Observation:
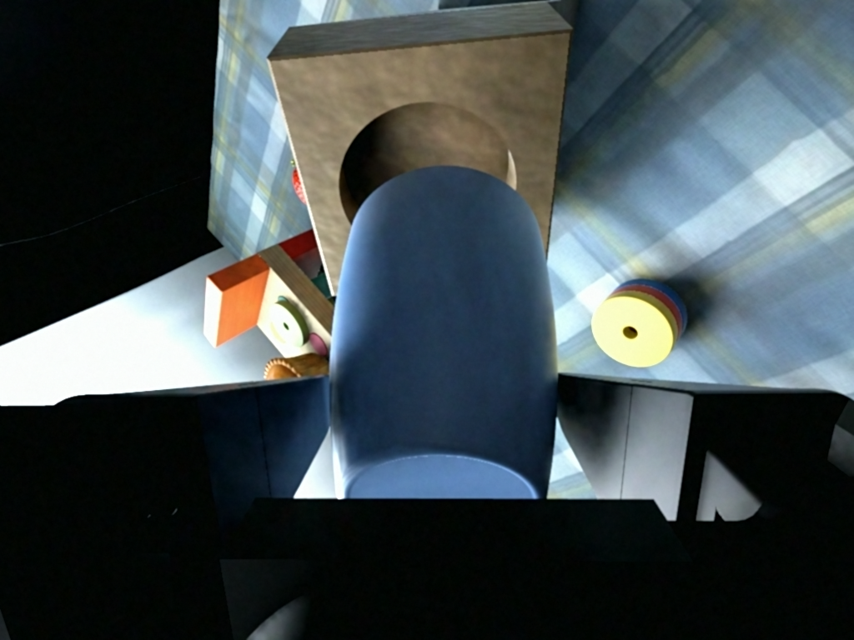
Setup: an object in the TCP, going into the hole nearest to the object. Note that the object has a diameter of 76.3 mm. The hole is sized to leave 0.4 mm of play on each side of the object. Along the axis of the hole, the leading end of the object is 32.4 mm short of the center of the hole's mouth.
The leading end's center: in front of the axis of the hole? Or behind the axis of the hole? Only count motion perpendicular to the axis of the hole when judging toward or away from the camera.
Behind
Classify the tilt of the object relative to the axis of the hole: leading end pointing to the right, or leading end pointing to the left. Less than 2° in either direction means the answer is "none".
Right
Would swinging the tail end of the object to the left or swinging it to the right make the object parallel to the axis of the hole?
Right
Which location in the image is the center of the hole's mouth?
[427, 193]
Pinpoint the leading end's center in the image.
[444, 253]
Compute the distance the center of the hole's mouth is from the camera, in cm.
22.1 cm
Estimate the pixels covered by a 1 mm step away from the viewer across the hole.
2.1
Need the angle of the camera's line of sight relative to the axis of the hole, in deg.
29
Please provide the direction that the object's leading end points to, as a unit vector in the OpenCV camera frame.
[0.03, -0.69, 0.73]
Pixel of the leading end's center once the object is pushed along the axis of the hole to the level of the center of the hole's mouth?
[440, 211]
